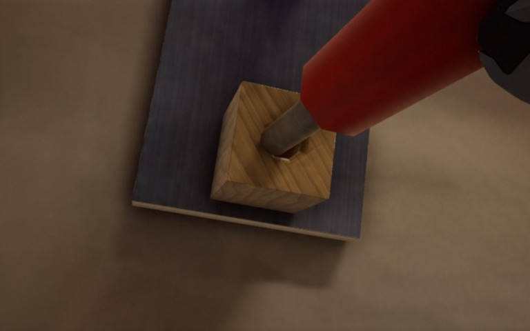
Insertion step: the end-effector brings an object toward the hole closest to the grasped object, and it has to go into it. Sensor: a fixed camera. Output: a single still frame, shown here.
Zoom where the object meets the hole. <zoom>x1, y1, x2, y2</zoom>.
<zoom>200, 90, 320, 210</zoom>
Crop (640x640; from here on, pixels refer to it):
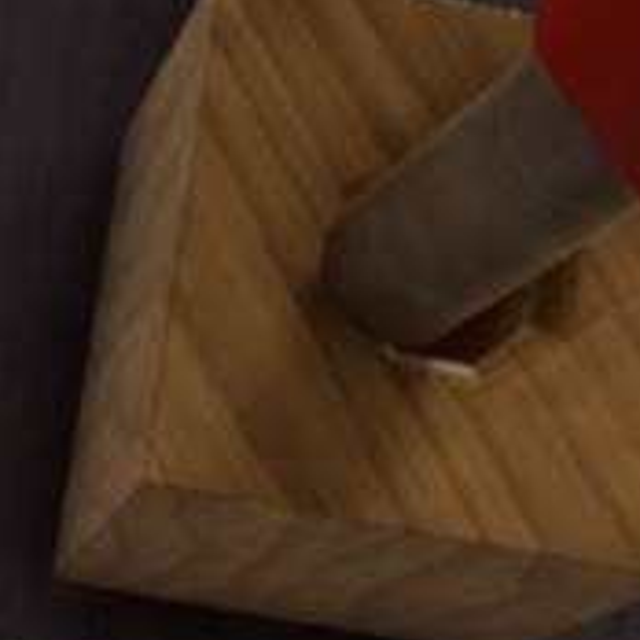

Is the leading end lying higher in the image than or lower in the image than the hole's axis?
lower

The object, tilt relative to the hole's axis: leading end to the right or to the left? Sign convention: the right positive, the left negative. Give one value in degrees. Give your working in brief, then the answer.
Leading end at (393, 271)
30 mm back along its center line: (631, 97)
If it were straight, that would be at (568, 96)
The difference has a component of 64.2 px to the right
At about 22.15 px/mm, that's 64.2 / 22.15 = 2.9 mm
Its rear end leans asin(2.9 / 30) = 6° that way, so its leading end points to the left
Final answer: -6

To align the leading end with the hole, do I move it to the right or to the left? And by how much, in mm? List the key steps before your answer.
Leading end at (393, 271), hole at (455, 262)
Gap along the axis ≈ 1.0 mm
Pushed straight in, it lands at (389, 275)
Its miss has a component of 67.0 px to the left
Scale that way ≈ 18.03 px/mm
Offset = 67.0 / 18.03 = 3.7 mm
Final answer: right, 3.7 mm
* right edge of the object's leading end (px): (468, 278)
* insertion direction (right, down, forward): [-0.23, 0.21, 0.95]
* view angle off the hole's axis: 22°
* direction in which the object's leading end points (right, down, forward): [-0.33, 0.21, 0.92]
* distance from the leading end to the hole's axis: 3.8 mm
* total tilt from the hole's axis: 6°
